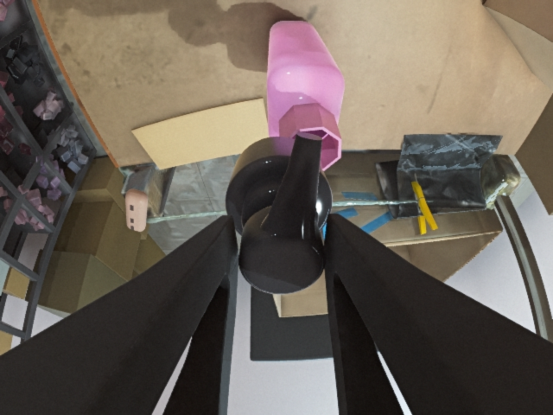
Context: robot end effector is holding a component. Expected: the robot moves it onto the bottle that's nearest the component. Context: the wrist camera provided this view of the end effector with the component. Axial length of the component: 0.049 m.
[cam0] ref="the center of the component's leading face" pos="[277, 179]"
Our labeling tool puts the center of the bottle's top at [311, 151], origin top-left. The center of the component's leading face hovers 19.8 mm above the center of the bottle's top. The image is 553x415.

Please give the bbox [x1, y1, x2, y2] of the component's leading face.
[233, 136, 321, 216]
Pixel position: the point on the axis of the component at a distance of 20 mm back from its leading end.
[279, 205]
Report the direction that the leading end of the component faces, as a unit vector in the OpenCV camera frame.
[-0.02, -0.51, 0.86]
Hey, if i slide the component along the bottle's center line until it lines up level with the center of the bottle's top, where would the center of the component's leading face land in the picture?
[276, 146]
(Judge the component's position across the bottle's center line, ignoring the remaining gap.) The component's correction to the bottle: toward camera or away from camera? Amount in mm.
Away from camera, 5.3 mm.
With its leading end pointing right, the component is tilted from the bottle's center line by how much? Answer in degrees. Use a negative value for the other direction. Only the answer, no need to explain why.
-3.0
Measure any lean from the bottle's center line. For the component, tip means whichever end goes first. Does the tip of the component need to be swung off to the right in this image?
Yes.
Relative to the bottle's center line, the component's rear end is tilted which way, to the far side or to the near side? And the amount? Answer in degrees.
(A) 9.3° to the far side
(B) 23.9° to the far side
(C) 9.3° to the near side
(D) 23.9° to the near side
D
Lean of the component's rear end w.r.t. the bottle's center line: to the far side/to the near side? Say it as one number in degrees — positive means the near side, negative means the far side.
23.9
